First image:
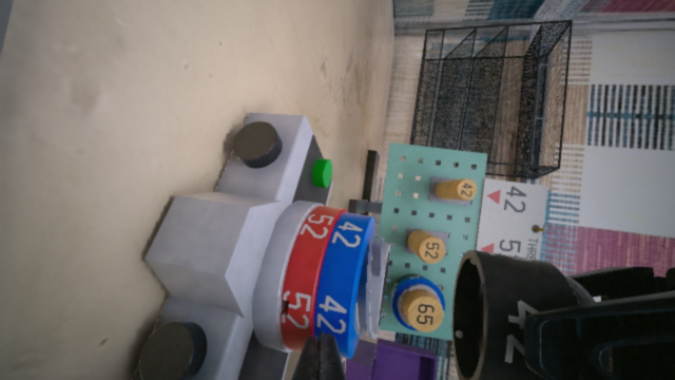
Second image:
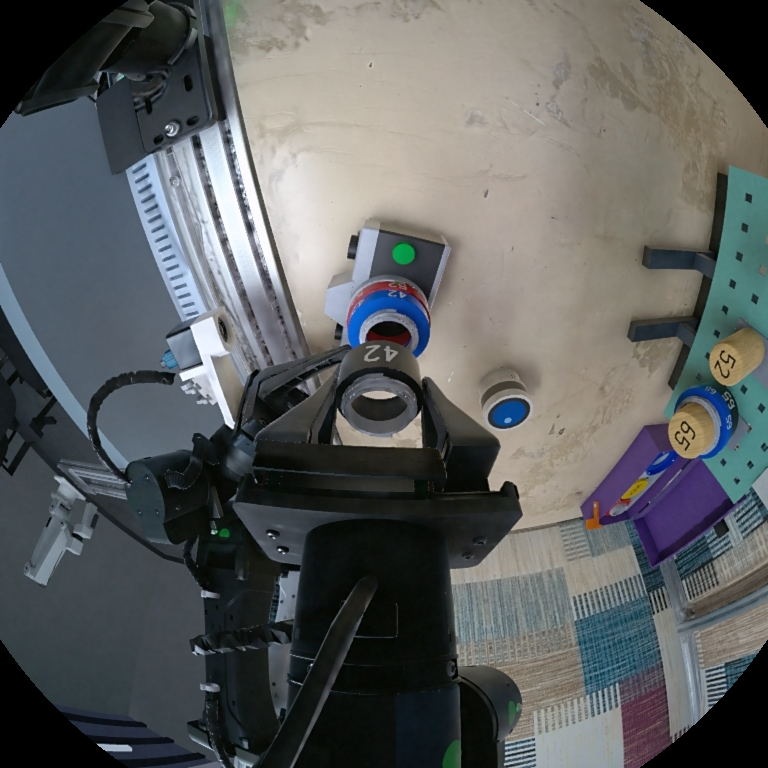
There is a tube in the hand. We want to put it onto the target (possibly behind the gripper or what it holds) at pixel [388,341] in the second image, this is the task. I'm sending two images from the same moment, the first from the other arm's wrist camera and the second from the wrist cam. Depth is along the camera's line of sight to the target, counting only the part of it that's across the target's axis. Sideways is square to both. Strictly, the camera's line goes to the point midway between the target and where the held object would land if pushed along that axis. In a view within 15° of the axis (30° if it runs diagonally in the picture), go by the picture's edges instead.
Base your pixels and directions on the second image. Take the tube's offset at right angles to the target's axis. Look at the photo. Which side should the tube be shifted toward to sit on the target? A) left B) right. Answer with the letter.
B
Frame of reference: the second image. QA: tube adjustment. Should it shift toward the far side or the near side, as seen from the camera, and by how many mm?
Near side, 3.1 mm
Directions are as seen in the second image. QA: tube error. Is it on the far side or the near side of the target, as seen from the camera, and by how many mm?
Far side, 3.1 mm
